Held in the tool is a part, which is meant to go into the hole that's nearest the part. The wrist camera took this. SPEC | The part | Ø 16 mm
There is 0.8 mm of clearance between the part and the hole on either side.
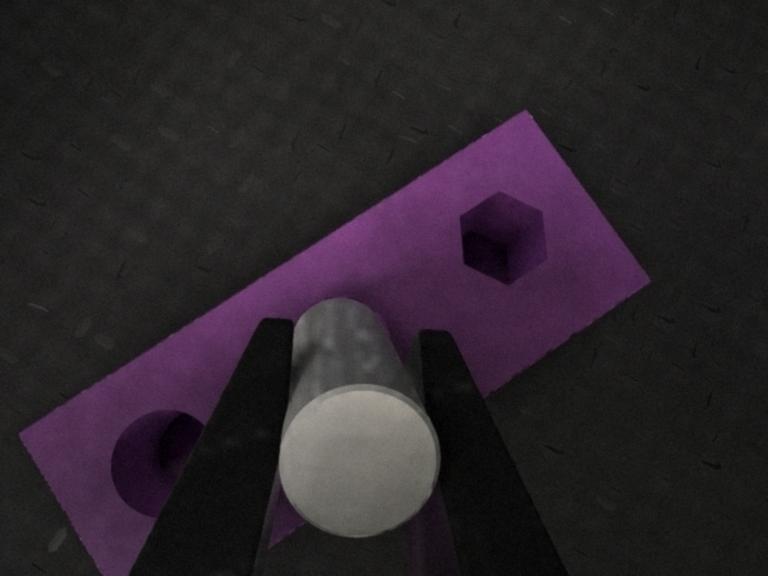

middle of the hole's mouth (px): (340, 346)
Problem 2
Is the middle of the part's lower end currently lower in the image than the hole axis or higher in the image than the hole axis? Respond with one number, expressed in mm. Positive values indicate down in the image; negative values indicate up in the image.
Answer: 0.1
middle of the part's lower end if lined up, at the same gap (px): (340, 343)
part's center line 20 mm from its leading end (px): (345, 379)
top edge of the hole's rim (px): (340, 296)
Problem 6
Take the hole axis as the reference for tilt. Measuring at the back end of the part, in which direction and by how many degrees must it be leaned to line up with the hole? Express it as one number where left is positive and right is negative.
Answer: +3°
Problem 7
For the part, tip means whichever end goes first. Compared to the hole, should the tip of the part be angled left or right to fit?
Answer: Right.
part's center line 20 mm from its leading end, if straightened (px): (337, 332)
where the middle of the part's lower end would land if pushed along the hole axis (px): (339, 346)
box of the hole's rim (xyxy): [289, 296, 390, 397]
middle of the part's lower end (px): (339, 344)
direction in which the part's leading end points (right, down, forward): [-0.11, -0.16, 0.98]
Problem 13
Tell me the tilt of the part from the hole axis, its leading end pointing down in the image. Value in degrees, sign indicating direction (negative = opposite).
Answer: -18
